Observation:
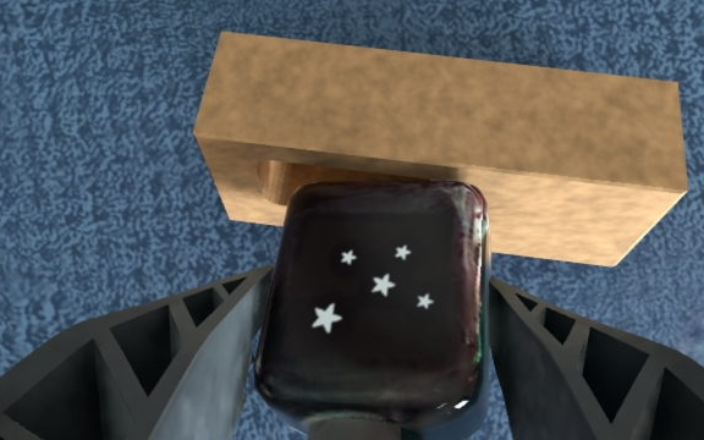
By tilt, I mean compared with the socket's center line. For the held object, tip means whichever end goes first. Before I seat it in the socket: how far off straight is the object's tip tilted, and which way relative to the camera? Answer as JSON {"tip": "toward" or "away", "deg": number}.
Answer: {"tip": "away", "deg": 7}
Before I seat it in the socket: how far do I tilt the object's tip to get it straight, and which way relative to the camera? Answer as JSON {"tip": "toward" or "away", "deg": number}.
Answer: {"tip": "toward", "deg": 7}
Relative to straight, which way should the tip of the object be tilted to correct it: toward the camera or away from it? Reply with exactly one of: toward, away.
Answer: toward
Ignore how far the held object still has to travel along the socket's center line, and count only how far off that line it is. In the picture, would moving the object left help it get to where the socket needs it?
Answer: Yes
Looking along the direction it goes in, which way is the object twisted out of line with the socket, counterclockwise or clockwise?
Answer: It's twisted 13° counterclockwise out of line.
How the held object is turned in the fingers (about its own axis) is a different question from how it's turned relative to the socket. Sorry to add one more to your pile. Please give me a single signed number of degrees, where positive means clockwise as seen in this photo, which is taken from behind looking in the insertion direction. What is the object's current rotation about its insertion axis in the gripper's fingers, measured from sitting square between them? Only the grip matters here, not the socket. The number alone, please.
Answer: -12
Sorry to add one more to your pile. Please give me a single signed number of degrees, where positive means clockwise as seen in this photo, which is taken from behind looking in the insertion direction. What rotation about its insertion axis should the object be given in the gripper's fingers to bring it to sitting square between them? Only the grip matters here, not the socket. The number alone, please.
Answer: 12
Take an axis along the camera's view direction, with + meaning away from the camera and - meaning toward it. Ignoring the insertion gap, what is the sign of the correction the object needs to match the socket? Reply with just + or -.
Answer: +
